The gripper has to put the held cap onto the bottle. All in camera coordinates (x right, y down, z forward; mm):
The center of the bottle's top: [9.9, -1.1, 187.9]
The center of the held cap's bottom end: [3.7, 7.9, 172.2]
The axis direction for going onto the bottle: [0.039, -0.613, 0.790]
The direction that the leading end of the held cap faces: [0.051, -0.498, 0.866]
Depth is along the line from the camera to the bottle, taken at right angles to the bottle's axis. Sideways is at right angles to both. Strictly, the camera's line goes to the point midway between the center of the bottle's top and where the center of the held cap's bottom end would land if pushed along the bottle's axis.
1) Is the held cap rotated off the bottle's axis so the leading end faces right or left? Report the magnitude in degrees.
1° right

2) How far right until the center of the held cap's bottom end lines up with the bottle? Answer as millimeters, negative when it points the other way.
5.5

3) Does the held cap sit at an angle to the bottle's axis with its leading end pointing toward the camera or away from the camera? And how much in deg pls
8° away

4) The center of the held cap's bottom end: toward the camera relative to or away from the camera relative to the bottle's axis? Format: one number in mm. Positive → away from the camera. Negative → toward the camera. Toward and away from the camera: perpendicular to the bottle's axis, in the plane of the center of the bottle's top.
-2.6
